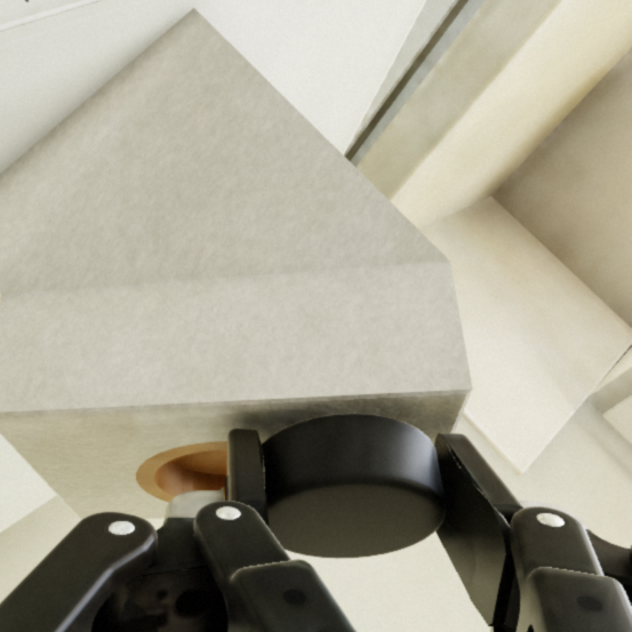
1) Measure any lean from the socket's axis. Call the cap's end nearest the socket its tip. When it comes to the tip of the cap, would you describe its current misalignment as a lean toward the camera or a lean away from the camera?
Away
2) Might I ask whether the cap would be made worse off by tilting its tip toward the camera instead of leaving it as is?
No
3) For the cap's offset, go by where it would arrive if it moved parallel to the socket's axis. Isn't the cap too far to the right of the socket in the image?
Yes
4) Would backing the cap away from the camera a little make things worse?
No
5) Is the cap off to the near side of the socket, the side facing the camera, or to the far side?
near
